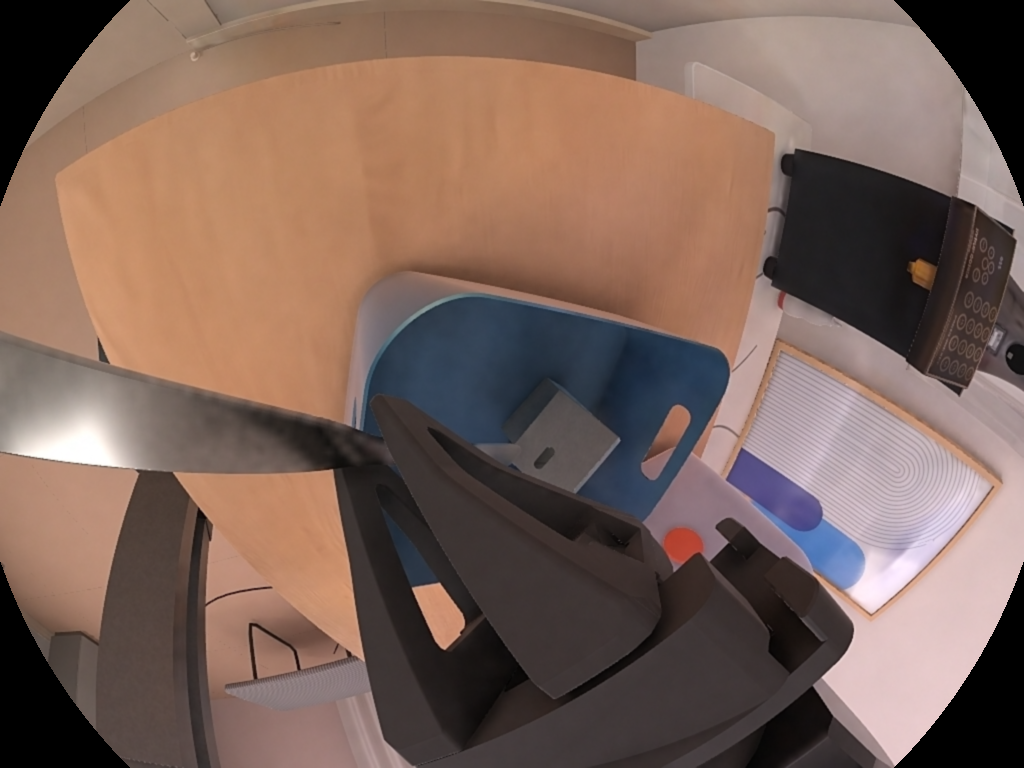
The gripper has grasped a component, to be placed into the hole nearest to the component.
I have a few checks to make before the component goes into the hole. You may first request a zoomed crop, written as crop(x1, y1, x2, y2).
crop(470, 390, 580, 500)
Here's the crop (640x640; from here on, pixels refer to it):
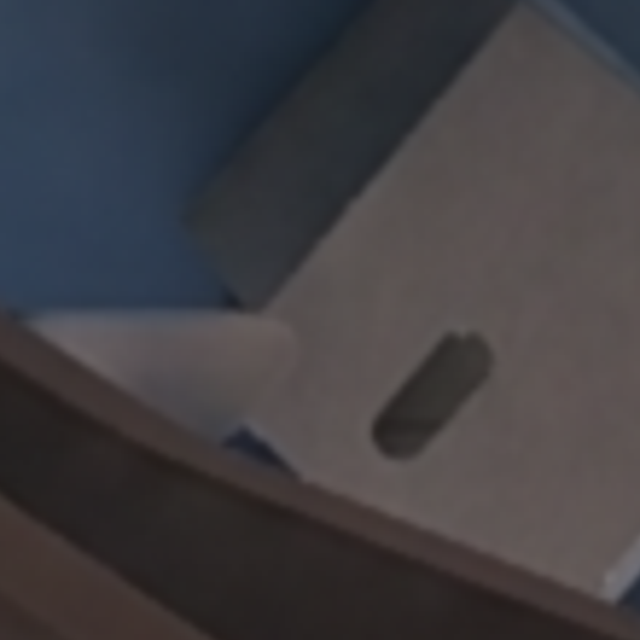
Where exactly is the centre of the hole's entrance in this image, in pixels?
(431, 395)
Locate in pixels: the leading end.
(260, 385)
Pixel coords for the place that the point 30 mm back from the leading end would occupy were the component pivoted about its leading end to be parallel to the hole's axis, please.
(146, 378)
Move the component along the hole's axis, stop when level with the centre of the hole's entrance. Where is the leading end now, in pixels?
(355, 389)
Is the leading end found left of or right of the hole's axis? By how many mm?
left, 8.3 mm
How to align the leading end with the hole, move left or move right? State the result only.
right
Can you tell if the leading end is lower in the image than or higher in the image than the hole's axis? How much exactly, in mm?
higher, 0.7 mm
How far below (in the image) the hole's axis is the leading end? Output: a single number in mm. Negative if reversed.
-0.7
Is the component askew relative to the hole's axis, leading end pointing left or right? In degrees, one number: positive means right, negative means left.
1
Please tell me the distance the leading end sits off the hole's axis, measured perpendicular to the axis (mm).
8.3 mm
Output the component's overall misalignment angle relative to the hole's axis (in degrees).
1°
